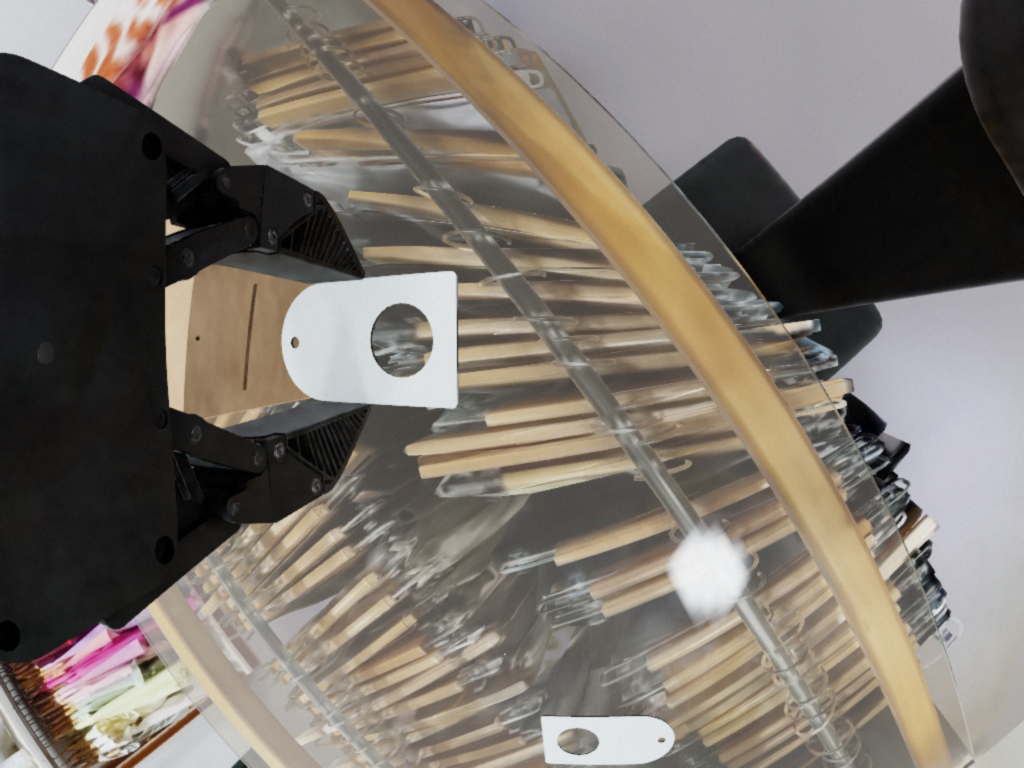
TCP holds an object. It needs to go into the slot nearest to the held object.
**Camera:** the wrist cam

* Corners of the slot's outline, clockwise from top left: x=253, y=283, x=257, y=283, x=246, y=389, x=242, y=390
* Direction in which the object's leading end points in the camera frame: [-0.95, -0.03, 0.32]
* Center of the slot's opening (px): x=249, y=337
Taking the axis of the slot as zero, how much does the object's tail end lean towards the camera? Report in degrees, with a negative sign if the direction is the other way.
8
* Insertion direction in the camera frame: [-0.97, -0.18, 0.19]
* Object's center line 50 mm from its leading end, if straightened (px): x=376, y=360
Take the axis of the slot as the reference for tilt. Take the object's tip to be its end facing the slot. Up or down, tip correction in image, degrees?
Up 8°
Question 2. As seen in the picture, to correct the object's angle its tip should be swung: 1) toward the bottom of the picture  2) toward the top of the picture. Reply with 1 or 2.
2
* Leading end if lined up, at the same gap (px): x=282, y=343
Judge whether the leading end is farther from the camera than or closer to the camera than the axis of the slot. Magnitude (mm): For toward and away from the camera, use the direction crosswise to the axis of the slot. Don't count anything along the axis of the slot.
Closer, 0.3 mm
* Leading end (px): x=282, y=343
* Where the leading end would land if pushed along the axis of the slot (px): x=248, y=336
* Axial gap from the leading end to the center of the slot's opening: 21.7 mm
